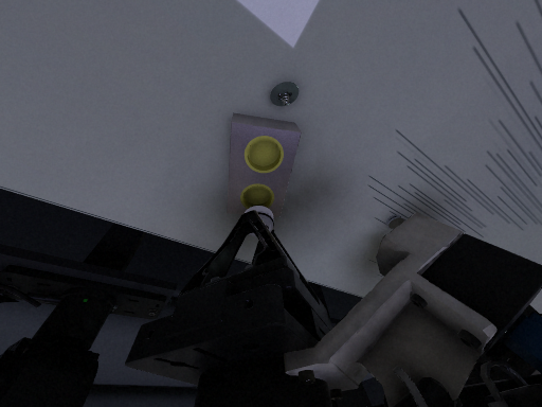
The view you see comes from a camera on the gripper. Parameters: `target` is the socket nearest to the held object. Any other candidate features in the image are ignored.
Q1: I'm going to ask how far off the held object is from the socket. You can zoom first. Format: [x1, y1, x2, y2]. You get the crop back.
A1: [210, 150, 320, 260]
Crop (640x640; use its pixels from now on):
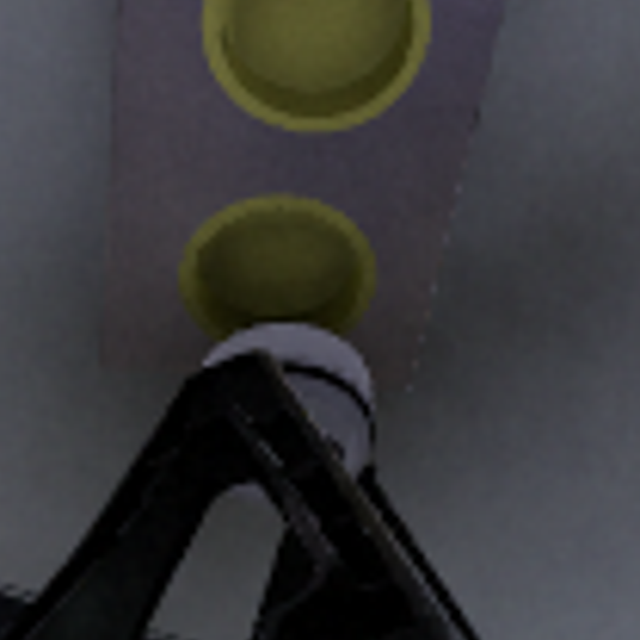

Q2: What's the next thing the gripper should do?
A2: Move the held object 6.3 mm nearer to the camera. Then slide it straight in.
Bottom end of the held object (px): (283, 390)
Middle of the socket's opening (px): (278, 281)
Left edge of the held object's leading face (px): (196, 394)
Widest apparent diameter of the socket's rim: 169 px
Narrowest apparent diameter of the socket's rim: 139 px
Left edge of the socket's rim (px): (193, 285)
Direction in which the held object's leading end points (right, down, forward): [-0.06, -0.61, 0.79]
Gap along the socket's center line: 20.1 mm
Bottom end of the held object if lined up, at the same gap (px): (282, 358)
